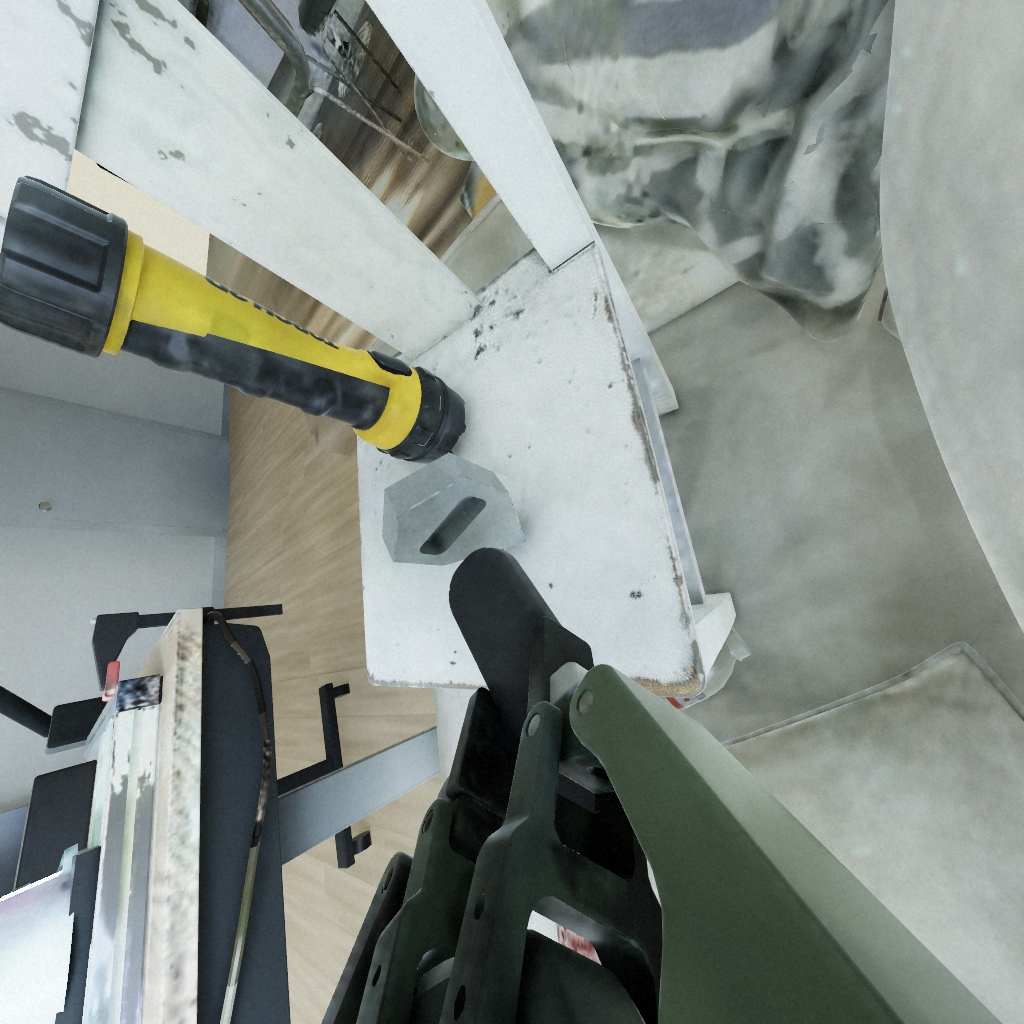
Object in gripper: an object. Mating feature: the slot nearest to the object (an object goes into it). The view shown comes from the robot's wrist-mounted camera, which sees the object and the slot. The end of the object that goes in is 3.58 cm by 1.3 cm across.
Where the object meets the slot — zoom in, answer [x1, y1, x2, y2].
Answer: [310, 430, 600, 720]
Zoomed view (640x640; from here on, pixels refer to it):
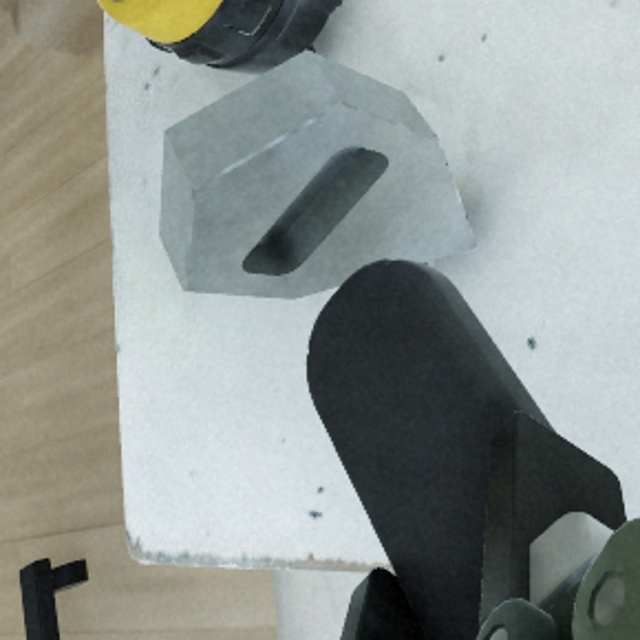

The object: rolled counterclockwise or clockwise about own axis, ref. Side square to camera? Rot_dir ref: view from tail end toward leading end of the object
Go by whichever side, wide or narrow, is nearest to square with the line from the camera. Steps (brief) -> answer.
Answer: Across its leading end, its midline runs from (325, 319) to (376, 260)
Square to the camera, that would run from (312, 313) to (388, 267)
So it's rolled about 33° counterclockwise
So: Counterclockwise

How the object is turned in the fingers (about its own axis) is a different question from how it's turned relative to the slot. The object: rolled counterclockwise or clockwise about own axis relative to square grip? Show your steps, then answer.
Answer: Across its leading end, its midline runs from (325, 319) to (376, 260)
Square in the fingers, that would run from (327, 319) to (374, 259)
So it's rolled about 4° clockwise
So: Clockwise

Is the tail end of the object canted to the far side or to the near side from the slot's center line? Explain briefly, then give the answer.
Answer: Leading end at (350, 290)
50 mm back along its center line: (471, 498)
If it were straight, that would be at (473, 502)
The difference has a component of 4.0 px to the near side
At about 1.14 px/mm, that's 4.0 / 1.14 = 3.5 mm
Its tail end leans asin(3.5 / 50) = 4° that way, so its leading end points to the far side
So: Near side

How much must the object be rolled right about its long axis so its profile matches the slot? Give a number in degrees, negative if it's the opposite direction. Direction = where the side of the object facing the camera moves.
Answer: 1

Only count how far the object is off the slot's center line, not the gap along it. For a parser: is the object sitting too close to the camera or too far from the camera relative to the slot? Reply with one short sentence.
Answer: It is too far from the camera.

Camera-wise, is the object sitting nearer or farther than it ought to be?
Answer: farther
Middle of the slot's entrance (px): (315, 214)
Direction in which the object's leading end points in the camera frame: [-0.50, -0.66, 0.57]
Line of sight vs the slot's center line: 56°
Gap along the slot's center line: 17.9 mm
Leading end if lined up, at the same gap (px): (351, 276)
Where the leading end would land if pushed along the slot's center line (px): (315, 229)
